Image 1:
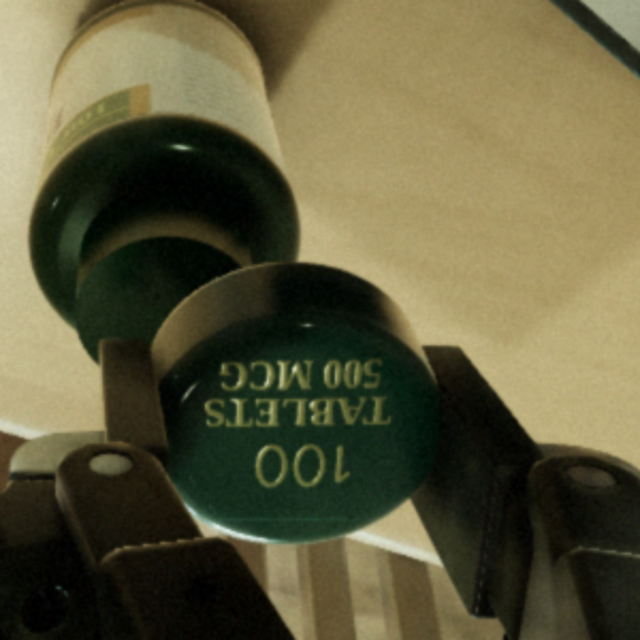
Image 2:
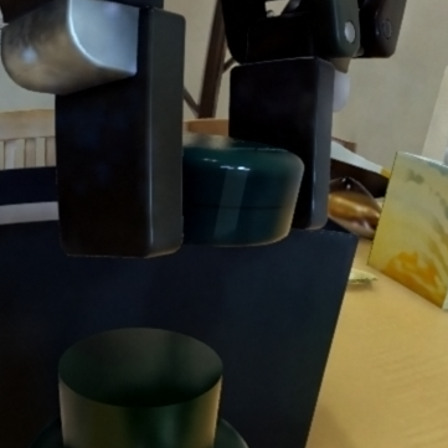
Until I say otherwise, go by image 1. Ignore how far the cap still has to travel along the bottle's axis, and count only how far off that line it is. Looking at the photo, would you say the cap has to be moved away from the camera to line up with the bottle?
Yes
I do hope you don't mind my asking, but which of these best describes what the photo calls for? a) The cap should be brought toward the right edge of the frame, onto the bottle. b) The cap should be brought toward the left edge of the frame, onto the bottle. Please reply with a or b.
b
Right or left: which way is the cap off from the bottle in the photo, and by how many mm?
Right, 16.4 mm
